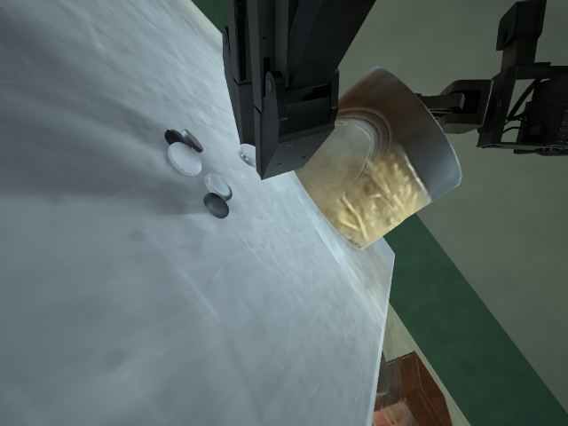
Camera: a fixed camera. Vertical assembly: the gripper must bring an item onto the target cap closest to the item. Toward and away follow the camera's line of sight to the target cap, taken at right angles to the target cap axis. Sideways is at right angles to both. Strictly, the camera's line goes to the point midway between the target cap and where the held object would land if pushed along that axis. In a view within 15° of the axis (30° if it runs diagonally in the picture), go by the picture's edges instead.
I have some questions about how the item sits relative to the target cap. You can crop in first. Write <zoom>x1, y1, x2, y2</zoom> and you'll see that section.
<zoom>200, 130, 300, 230</zoom>
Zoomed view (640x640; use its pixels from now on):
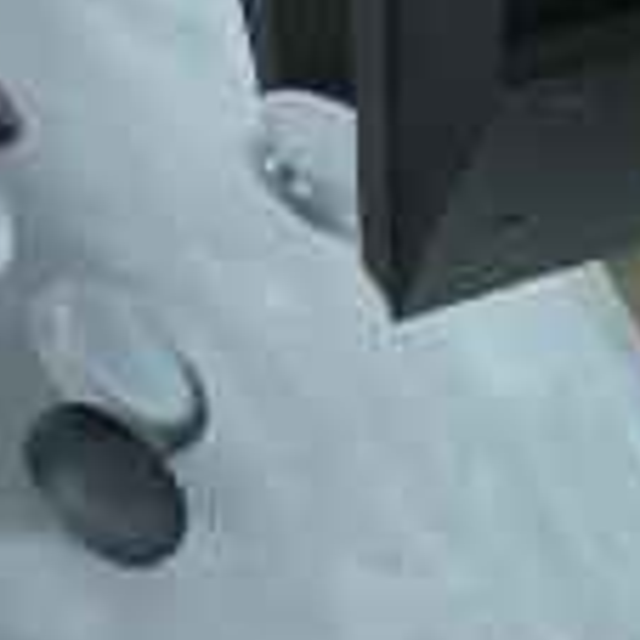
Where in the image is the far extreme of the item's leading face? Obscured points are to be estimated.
[372, 148]
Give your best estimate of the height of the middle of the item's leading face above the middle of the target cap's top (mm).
25.9
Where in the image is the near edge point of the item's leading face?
[305, 221]
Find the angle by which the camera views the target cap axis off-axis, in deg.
63
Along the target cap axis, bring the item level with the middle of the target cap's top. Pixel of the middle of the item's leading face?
[141, 358]
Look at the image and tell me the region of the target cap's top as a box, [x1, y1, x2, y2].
[49, 272, 213, 442]
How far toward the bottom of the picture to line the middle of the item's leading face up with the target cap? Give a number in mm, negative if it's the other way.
-0.5
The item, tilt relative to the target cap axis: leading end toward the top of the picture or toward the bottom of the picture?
down
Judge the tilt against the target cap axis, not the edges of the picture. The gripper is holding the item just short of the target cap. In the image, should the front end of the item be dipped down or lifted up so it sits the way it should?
up
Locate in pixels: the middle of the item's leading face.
[340, 182]
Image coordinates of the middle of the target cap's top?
[134, 356]
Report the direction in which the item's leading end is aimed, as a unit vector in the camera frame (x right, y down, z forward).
[-0.54, 0.65, 0.54]
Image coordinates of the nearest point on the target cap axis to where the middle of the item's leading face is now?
[334, 179]
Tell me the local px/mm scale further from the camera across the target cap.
5.0
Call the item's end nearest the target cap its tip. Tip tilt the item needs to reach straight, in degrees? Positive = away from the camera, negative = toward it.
-10°
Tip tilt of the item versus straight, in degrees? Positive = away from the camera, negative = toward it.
+10°
